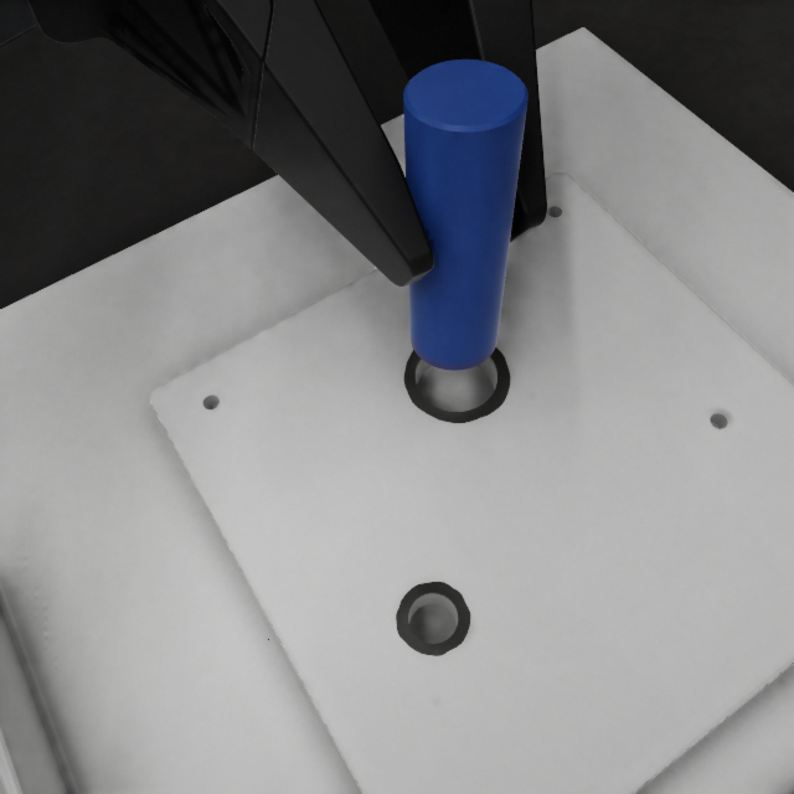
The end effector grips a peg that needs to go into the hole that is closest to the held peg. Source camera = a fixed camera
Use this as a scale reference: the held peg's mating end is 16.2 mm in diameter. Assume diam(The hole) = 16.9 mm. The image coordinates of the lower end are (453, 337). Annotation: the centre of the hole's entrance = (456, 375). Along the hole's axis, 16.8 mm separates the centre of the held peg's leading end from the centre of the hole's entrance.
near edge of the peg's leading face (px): (451, 372)
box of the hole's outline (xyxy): [415, 340, 497, 411]
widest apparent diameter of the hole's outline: 82 px
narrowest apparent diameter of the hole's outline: 70 px
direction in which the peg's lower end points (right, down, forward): [0.03, 0.58, 0.82]
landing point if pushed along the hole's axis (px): (450, 381)

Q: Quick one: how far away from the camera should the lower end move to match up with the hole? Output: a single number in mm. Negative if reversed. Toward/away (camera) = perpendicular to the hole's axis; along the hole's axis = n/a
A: 1.5

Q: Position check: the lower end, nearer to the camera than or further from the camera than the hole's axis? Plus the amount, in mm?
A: nearer, 1.5 mm

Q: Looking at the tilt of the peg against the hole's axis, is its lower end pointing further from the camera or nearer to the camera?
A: nearer

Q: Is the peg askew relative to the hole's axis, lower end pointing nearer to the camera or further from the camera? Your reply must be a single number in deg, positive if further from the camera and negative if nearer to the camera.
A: -7

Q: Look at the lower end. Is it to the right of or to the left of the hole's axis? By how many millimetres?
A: left, 1.0 mm
